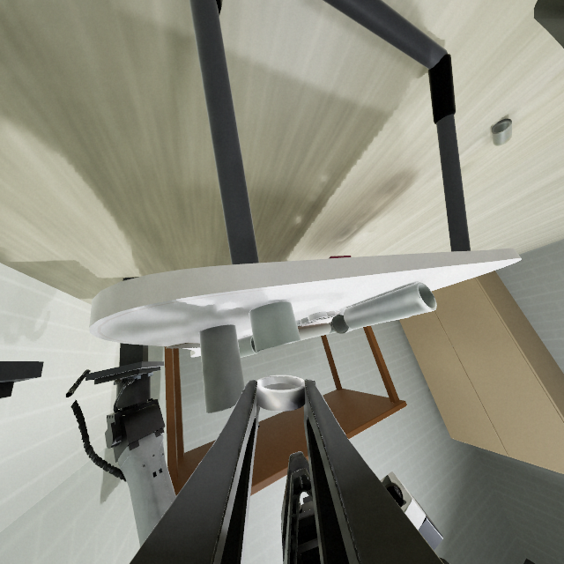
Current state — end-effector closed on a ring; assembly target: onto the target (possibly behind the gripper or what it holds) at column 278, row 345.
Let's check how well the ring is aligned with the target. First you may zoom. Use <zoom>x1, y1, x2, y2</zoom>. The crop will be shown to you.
<zoom>210, 310, 330, 430</zoom>
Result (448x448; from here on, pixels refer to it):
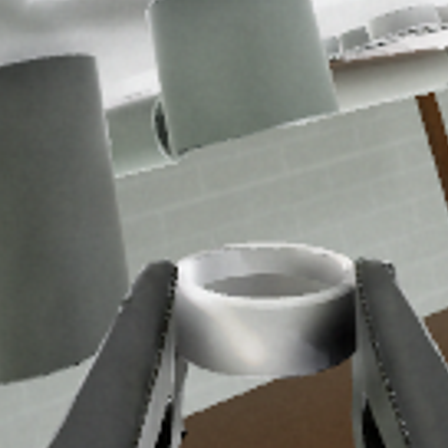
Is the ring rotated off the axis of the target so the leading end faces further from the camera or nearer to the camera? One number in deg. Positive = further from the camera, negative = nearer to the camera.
-7
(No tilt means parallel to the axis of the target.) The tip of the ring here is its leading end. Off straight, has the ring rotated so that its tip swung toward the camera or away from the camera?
Toward the camera
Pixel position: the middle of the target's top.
(257, 133)
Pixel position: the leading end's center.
(265, 269)
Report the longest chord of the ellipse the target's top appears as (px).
175 px
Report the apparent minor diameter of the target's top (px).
3 px
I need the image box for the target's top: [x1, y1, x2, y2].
[171, 112, 341, 155]
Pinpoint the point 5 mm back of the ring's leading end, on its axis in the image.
(265, 309)
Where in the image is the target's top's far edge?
(256, 133)
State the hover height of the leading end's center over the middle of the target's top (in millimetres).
17.4 mm
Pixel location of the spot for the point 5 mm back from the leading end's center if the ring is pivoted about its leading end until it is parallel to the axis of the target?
(274, 309)
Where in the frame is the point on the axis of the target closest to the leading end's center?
(284, 259)
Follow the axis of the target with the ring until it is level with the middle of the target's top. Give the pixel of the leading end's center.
(238, 138)
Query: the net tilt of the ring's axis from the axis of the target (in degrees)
15 degrees
